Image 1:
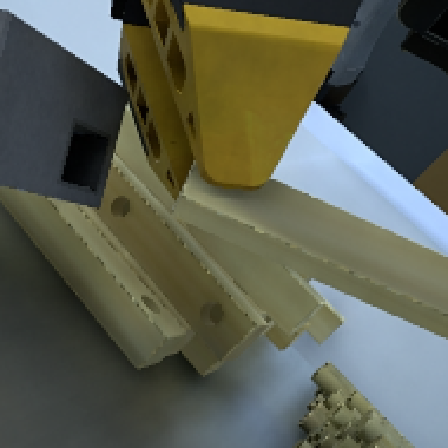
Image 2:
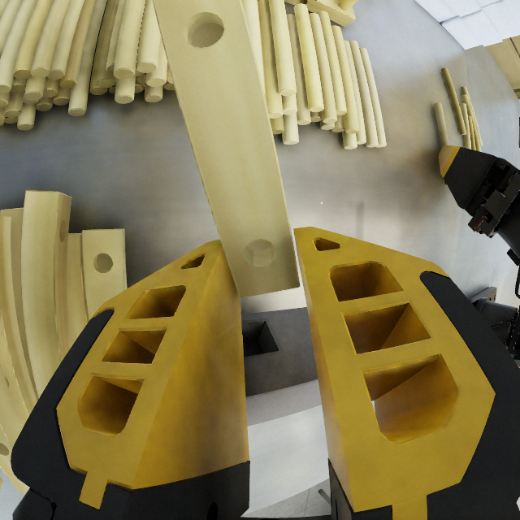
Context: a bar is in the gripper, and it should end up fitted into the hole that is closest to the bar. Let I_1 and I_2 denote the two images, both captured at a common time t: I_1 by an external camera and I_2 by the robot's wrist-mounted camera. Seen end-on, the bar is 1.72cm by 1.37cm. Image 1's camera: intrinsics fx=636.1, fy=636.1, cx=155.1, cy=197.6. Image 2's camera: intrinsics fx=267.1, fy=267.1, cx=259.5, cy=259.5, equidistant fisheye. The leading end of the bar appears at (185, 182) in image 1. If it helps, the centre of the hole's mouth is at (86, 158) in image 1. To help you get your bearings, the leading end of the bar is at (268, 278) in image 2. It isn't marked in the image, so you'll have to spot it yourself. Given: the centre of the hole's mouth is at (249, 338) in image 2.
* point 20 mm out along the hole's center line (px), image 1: (153, 172)
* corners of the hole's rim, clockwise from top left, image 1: (75, 122), (108, 138), (95, 190), (60, 180)
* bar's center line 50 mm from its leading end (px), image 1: (371, 265)
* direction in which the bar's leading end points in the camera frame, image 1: [-0.91, -0.41, 0.02]
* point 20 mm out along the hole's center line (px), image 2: (263, 301)
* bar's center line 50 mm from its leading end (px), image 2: (224, 102)
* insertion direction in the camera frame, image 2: [-0.24, 0.79, 0.56]
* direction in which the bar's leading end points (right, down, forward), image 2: [0.21, 0.81, 0.54]
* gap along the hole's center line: 2.90 cm
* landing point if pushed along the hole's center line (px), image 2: (248, 337)
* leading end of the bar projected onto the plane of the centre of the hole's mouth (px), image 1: (86, 160)
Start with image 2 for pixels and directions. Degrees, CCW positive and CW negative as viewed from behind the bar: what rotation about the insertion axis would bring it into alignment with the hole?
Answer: 18°
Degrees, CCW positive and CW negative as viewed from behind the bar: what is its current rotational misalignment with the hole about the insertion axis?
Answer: -18°
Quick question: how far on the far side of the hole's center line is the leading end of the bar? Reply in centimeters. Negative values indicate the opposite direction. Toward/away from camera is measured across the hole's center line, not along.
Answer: 0.02
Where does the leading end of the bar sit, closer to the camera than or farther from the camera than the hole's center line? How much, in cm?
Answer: farther, 0.02 cm
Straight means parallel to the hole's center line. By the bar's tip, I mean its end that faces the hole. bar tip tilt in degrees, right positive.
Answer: 25
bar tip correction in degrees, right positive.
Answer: -25
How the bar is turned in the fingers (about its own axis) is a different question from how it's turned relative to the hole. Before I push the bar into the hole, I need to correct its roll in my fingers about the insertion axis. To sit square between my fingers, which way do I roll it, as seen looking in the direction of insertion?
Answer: Clockwise
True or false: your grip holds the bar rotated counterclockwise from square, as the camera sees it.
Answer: True
